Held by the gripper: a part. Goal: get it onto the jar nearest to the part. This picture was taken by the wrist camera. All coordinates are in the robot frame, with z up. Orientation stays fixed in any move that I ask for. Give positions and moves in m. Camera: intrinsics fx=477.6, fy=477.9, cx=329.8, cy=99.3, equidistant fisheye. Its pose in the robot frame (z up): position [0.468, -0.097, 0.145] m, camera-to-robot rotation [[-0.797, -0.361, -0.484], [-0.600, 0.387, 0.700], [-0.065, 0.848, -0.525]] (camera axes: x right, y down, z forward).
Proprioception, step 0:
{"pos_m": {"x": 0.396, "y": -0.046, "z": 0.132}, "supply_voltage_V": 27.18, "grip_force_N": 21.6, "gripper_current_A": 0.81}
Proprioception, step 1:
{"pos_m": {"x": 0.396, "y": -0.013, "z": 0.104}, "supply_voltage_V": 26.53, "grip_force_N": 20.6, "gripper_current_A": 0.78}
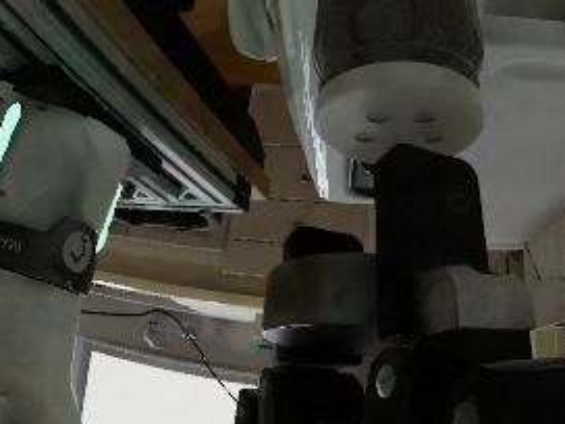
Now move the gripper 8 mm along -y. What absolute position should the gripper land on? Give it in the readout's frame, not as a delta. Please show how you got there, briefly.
Now at {"x": 0.396, "y": -0.013, "z": 0.104}
Move by {"x": 0.000, "y": -0.008, "z": 0.000}
x: 0.396 + 0.000 = 0.396
y: -0.013 - 0.008 = -0.021
z: 0.104 + 0.000 = 0.104
Answer: {"x": 0.396, "y": -0.021, "z": 0.104}

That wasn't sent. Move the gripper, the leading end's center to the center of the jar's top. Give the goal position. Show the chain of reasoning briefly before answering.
Now at {"x": 0.396, "y": -0.013, "z": 0.104}
Move by {"x": 0.003, "y": -0.014, "z": -0.032}
x: 0.396 + 0.003 = 0.399
y: -0.013 - 0.014 = -0.027
z: 0.104 - 0.032 = 0.072
Answer: {"x": 0.399, "y": -0.027, "z": 0.072}

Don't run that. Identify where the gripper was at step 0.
{"x": 0.396, "y": -0.046, "z": 0.132}

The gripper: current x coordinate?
0.396 m
